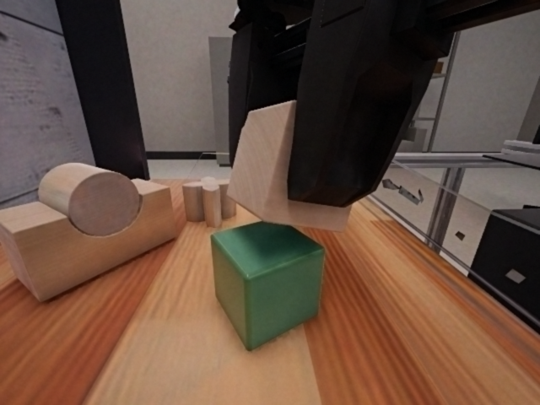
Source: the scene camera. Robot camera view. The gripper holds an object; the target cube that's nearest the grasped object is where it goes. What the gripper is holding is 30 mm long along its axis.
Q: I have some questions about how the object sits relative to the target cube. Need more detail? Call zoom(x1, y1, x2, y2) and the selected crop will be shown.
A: zoom(80, 90, 370, 380)
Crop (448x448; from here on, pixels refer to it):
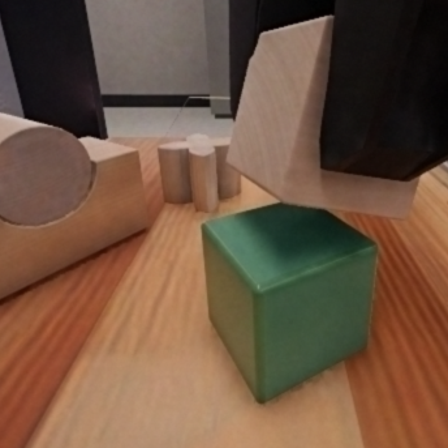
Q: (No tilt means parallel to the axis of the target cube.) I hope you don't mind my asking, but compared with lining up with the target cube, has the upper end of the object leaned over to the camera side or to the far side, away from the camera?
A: Far side
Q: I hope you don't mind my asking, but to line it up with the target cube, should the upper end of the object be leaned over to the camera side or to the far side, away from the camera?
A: Camera side
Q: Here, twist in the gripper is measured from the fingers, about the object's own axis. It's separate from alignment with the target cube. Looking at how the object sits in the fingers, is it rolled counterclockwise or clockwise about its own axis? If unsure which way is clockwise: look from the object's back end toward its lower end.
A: Clockwise
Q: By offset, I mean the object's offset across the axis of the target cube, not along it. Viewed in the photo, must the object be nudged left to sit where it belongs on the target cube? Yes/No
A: Yes
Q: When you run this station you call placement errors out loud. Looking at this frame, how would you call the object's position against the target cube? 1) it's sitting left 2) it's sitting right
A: 2
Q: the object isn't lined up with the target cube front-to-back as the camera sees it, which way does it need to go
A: forward, toward the camera
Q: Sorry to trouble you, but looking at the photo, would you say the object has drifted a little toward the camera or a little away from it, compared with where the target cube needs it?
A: away
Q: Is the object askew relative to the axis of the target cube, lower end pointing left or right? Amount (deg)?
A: Left, 14°
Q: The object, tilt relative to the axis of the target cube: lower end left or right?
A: Left
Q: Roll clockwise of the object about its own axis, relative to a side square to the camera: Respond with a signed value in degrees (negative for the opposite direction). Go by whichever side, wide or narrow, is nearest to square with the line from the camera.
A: -33
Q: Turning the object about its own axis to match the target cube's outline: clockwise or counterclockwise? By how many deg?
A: Counterclockwise, 6°
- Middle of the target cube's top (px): (285, 231)
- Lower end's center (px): (309, 191)
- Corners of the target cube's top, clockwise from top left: (198, 220), (305, 193), (382, 243), (254, 290)
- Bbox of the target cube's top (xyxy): [198, 193, 382, 290]
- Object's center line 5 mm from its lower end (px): (315, 168)
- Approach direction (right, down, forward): [-0.01, 0.93, 0.36]
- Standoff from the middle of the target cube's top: 8.8 mm
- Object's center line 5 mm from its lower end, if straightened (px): (310, 169)
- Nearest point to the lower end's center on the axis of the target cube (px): (285, 194)
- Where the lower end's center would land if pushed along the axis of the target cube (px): (308, 228)
